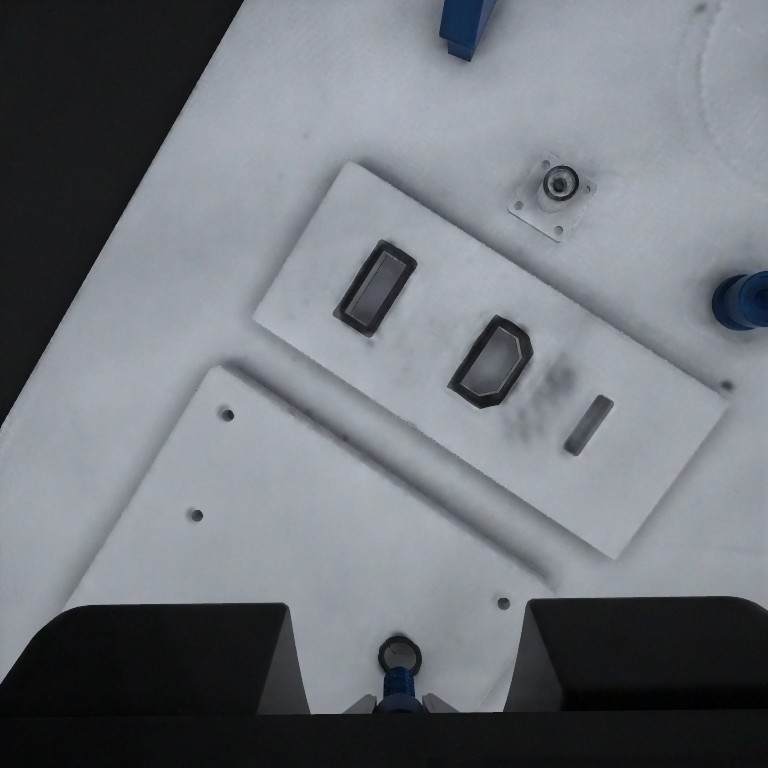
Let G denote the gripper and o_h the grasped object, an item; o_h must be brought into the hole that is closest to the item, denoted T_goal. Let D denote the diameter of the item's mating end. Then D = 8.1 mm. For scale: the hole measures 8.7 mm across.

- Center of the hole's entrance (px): (400, 658)
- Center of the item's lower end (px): (398, 680)
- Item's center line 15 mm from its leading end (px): (399, 708)
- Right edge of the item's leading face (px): (413, 683)
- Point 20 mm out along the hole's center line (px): (392, 699)
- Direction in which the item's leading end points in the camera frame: [0.01, 0.03, 1.00]
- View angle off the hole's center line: 28°
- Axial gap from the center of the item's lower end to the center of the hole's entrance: 2 mm
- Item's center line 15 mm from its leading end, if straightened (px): (392, 713)
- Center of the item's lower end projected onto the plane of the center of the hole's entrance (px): (399, 676)
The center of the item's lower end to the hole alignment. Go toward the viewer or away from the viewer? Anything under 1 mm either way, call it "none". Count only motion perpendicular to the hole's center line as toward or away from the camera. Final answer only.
Toward
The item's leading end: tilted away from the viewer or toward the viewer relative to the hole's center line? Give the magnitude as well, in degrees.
Away, 6°
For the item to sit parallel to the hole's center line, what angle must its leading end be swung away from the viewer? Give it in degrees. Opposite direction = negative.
-6
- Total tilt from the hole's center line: 8°
